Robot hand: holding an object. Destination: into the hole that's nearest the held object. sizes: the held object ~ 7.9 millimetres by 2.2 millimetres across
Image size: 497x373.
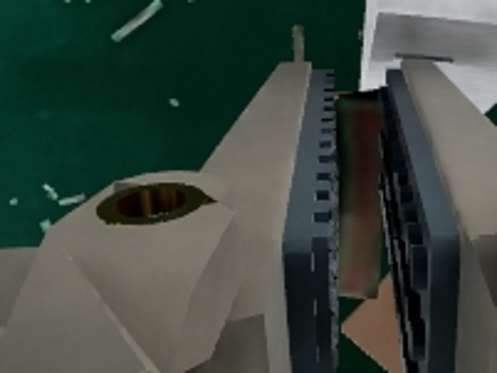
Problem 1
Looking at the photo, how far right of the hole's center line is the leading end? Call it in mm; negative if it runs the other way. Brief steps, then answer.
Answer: Leading end at (367, 87), hole at (423, 57)
Gap along the axis ≈ 5.6 mm
Pushed straight in, it lands at (370, 49)
Its miss has a component of 54.4 px left
Scale that way ≈ 6.99 px/mm
Offset = 54.4 / 6.99 = 7.8 mm
Answer: -7.8

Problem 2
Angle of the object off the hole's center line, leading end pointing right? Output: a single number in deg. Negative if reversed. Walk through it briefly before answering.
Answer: Leading end at (367, 87)
20 mm back along its center line: (356, 228)
If it were straight, that would be at (356, 228)
The difference has a component of 0.4 px left
At about 7.21 px/mm, that's 0.4 / 7.21 = 0.1 mm
Its tail end leans asin(0.1 / 20) = 0° that way
Answer: 0

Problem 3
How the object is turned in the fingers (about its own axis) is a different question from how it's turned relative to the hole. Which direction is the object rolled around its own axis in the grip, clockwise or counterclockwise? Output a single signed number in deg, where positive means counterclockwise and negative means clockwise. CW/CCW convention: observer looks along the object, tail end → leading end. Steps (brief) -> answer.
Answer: Across its leading end, its midline runs from (340, 86) to (394, 87)
Square in the fingers, that would run from (339, 85) to (395, 89)
So it's rolled about 15° counterclockwise
Answer: 15

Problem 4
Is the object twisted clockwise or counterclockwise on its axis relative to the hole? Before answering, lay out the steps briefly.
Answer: Across its leading end, its midline runs from (340, 86) to (394, 87)
Matched to the hole, that would run from (339, 84) to (395, 89)
So it's rolled about 16° counterclockwise
Answer: counterclockwise

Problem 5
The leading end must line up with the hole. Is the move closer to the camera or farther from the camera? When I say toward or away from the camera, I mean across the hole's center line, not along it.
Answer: farther

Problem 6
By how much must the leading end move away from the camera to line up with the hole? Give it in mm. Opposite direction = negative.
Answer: 2.8
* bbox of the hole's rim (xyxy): [393, 52, 454, 63]
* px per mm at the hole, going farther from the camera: 1.7
